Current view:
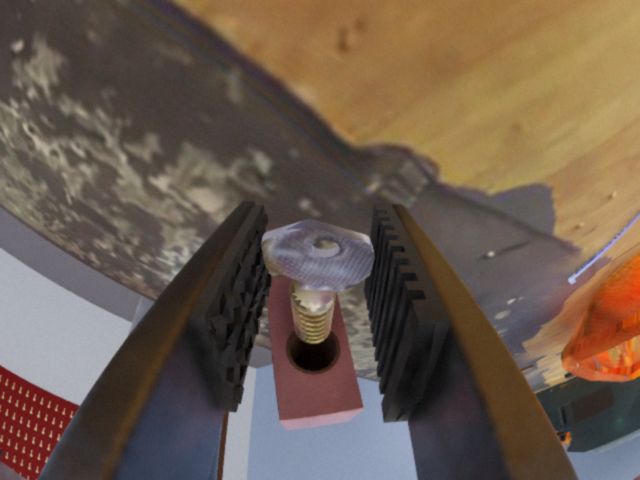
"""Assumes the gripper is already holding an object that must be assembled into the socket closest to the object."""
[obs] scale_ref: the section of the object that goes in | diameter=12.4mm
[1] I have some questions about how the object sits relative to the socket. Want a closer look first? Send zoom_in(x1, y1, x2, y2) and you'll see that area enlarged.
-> zoom_in(230, 250, 400, 420)
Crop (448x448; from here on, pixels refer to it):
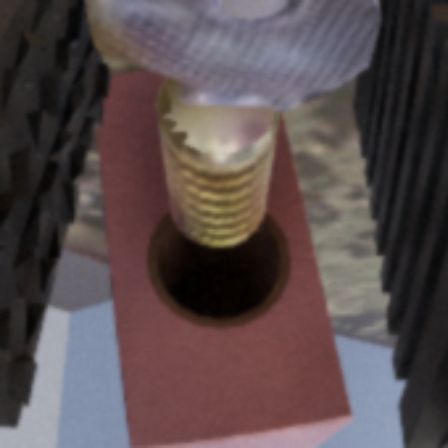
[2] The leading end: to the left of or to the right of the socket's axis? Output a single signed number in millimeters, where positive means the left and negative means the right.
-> 0.6
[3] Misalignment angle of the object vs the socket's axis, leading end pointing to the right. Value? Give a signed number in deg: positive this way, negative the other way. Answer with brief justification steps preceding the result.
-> Leading end at (217, 206)
30 mm back along its center line: (218, 95)
If it were straight, that would be at (225, 80)
The difference has a component of 5.9 px to the left
At about 10.39 px/mm, that's 5.9 / 10.39 = 0.6 mm
Its back end leans asin(0.6 / 30) = 1° that way, so its leading end points to the right
Final answer: 1
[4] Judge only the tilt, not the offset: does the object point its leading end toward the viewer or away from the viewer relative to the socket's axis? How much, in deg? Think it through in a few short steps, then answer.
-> Leading end at (217, 206)
30 mm back along its center line: (218, 95)
If it were straight, that would be at (225, 80)
The difference has a component of 15.5 px toward the viewer
At about 8.71 px/mm, that's 15.5 / 8.71 = 1.8 mm
Its back end leans asin(1.8 / 30) = 3° that way, so its leading end points away from the viewer
Final answer: Away, 3 deg
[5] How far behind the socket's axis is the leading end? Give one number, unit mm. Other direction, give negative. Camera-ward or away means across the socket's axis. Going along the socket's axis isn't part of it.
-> 6.4
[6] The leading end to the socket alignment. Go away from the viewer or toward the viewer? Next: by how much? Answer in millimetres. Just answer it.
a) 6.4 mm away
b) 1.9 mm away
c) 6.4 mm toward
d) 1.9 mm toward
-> c
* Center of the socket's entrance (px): (218, 259)
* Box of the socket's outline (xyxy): [156, 202, 281, 318]
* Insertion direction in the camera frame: [-0.05, 0.66, 0.75]
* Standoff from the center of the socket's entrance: 2.7 mm
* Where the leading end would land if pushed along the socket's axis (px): (217, 214)
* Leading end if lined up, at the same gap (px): (219, 251)
